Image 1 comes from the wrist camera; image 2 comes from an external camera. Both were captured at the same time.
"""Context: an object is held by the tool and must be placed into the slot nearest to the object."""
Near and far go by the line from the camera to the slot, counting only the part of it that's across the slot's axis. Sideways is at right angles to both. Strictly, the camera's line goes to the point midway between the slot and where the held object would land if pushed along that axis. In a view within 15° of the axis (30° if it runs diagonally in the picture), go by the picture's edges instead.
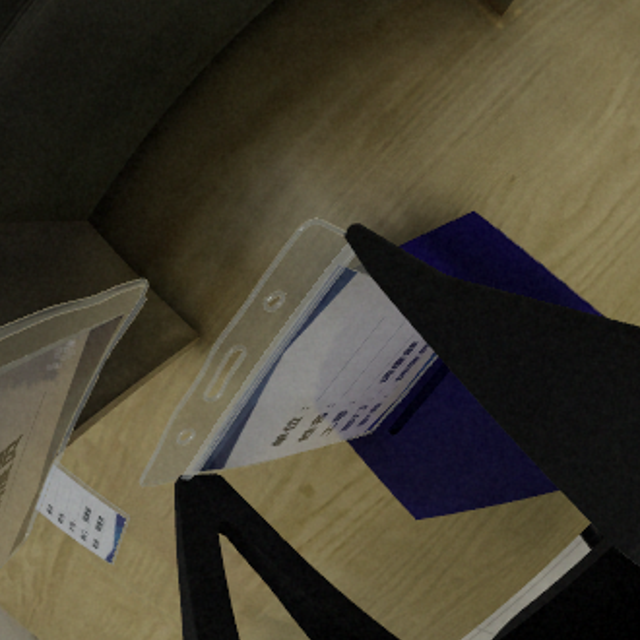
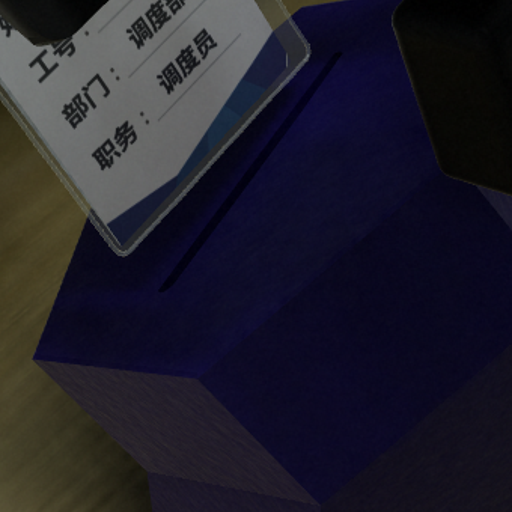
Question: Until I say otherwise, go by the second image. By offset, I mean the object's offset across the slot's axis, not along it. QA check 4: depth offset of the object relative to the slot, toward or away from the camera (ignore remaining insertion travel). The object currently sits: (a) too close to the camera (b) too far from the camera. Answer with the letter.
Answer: b

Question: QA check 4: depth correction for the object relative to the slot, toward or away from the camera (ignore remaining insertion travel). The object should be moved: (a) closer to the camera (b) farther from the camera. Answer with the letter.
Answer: a

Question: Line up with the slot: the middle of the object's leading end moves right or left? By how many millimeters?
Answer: 3.9 mm right

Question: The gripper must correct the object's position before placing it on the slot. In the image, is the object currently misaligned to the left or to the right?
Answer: To the left

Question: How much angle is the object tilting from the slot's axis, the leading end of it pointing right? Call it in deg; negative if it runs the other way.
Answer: -7

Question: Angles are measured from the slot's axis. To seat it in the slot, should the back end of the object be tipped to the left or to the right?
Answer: left
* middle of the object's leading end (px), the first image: (425, 371)
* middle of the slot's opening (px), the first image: (442, 372)
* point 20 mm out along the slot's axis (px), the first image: (419, 374)
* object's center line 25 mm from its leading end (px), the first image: (400, 371)
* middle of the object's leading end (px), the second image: (222, 155)
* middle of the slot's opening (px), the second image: (255, 167)
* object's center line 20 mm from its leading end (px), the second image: (179, 90)
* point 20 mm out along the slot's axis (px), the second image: (203, 109)
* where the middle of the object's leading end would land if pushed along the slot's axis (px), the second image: (240, 175)
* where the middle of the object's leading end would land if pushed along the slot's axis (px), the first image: (433, 370)

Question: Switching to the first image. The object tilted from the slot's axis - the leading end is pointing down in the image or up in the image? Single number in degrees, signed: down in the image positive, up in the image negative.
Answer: 1

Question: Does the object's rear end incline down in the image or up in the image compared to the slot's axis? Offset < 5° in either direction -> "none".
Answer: none
